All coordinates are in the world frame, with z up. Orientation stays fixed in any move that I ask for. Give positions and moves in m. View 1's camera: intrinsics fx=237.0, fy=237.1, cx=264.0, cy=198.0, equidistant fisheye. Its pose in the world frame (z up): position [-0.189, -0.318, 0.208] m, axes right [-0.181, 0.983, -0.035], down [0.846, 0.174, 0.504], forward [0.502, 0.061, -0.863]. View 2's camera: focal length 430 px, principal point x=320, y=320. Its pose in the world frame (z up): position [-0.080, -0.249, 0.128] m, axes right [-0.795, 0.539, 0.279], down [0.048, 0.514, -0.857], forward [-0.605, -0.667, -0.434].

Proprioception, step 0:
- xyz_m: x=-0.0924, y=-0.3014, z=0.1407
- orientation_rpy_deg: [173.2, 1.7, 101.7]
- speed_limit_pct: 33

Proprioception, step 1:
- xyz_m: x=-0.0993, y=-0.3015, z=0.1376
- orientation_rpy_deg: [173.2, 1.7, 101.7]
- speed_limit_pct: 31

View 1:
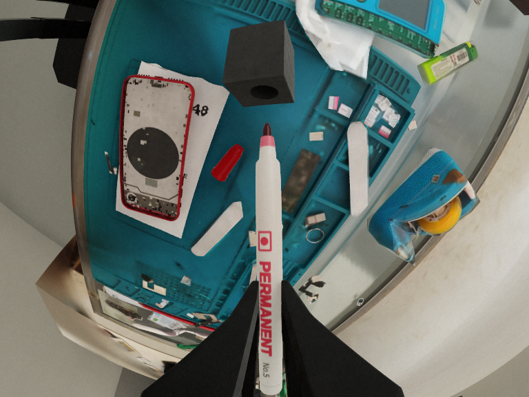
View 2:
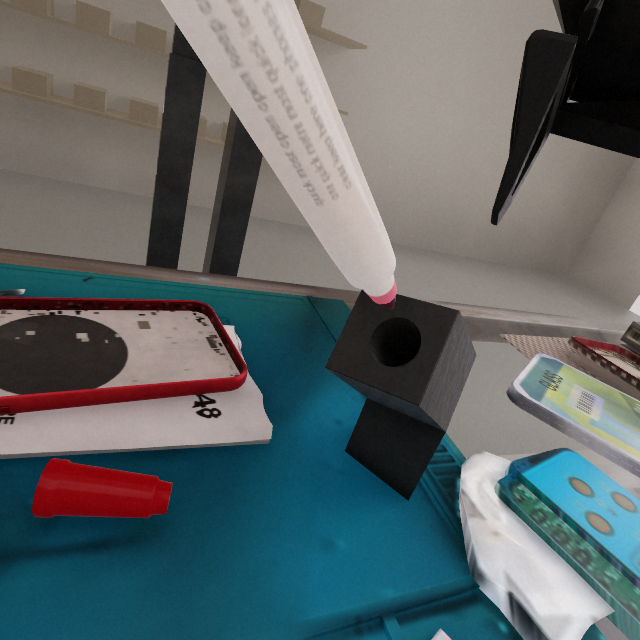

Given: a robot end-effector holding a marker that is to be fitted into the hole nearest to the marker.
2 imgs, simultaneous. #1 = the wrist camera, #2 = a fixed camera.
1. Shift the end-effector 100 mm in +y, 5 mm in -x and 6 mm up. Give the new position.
x=-0.1043, y=-0.2015, z=0.1436
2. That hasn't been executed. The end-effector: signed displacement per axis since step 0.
x=-0.0069, y=-0.0001, z=-0.0031
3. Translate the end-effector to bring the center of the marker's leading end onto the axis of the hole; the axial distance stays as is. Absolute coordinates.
x=-0.0964, y=-0.3035, z=0.1339
